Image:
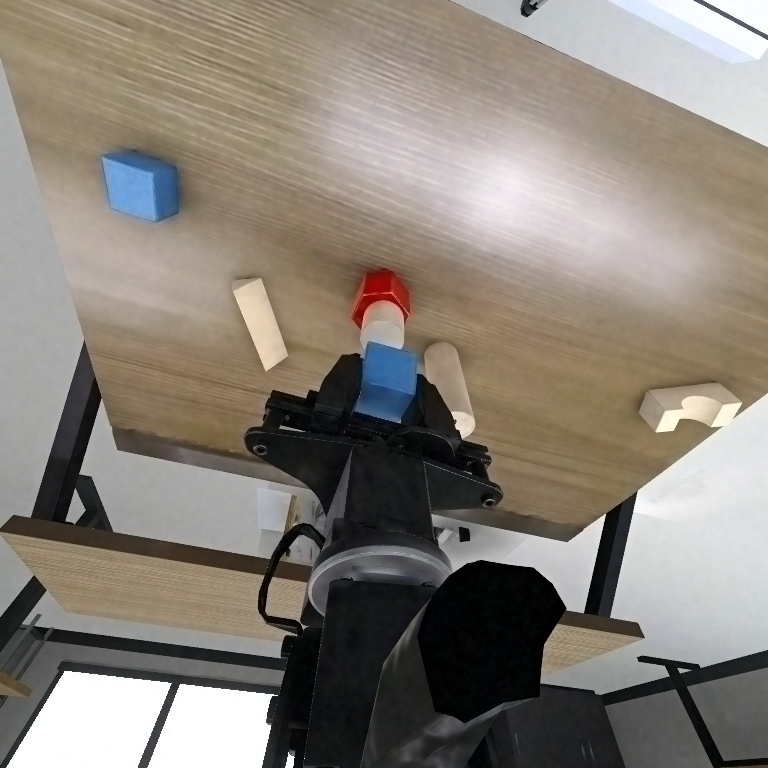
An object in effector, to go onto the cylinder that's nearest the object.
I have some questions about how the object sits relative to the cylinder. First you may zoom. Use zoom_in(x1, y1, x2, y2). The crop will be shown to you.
zoom_in(330, 290, 480, 440)
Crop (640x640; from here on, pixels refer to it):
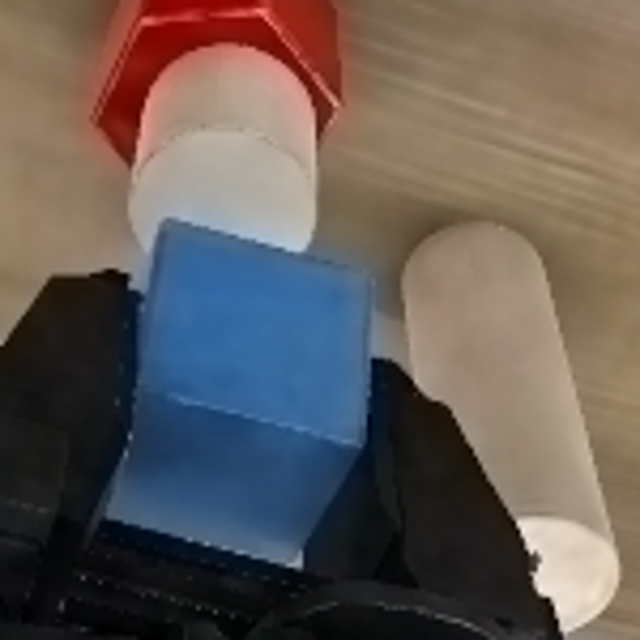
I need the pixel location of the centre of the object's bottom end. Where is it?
(240, 310)
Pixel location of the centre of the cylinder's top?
(222, 212)
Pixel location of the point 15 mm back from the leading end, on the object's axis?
(228, 396)
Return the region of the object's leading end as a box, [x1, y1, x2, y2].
[115, 210, 378, 397]
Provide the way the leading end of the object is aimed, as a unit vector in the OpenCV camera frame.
[0.11, -0.78, 0.62]
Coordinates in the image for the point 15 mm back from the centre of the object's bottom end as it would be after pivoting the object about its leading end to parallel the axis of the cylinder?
(236, 378)
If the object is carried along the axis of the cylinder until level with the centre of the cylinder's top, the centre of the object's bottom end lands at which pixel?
(248, 186)
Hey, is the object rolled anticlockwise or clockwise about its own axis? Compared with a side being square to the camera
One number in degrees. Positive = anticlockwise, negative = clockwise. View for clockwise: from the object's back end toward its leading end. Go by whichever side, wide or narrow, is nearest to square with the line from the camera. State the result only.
-10
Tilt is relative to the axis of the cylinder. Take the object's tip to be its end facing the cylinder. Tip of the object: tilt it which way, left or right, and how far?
3° to the left
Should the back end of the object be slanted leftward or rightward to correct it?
It should be slanted rightward.
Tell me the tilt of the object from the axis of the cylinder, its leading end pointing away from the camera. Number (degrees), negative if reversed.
-13
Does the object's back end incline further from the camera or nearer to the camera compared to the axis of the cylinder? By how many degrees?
13° further
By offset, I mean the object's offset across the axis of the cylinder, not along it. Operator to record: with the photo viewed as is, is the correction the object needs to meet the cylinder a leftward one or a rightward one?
Leftward
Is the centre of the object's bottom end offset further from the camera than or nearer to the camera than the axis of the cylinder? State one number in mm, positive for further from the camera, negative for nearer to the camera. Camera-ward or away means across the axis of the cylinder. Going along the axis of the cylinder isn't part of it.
-5.0
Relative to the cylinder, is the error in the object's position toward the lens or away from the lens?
Toward the lens
